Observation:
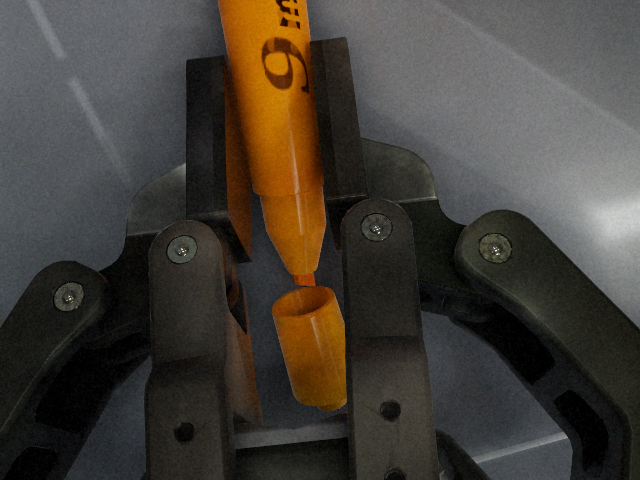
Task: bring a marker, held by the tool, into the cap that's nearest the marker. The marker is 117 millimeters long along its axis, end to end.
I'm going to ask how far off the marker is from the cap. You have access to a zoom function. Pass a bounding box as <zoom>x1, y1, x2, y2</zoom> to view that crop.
<zoom>220, 150, 410, 340</zoom>
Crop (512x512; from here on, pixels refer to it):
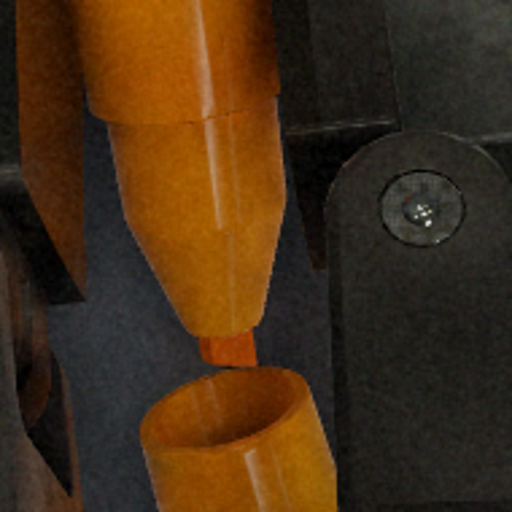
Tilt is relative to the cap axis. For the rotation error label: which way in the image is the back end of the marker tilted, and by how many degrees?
Right, 7.0°
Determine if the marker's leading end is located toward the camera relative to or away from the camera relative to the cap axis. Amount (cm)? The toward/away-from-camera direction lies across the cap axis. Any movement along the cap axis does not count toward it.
Toward, 0.18 cm
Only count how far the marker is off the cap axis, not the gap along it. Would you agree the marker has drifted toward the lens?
Yes
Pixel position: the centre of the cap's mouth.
[223, 408]
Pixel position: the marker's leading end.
[236, 370]
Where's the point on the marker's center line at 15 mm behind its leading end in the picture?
[212, 214]
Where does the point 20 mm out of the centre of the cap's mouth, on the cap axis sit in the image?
[163, 208]
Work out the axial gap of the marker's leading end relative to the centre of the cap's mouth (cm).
0.41 cm
